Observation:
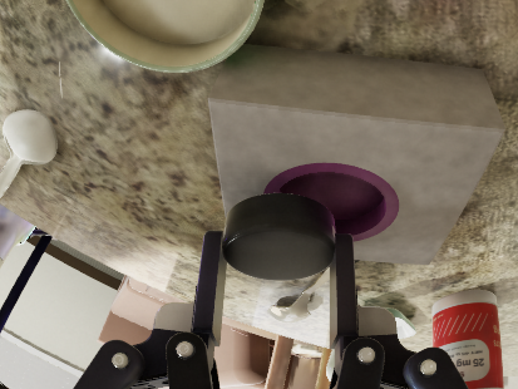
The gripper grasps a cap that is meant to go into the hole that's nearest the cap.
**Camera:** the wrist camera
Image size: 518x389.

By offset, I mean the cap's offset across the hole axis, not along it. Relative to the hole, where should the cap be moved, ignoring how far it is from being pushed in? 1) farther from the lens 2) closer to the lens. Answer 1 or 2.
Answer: 2
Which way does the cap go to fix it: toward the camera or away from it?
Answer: Toward the camera, 3.7 mm.
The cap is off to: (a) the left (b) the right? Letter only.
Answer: a
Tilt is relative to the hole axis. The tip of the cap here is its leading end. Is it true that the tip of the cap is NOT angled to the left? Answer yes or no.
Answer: no
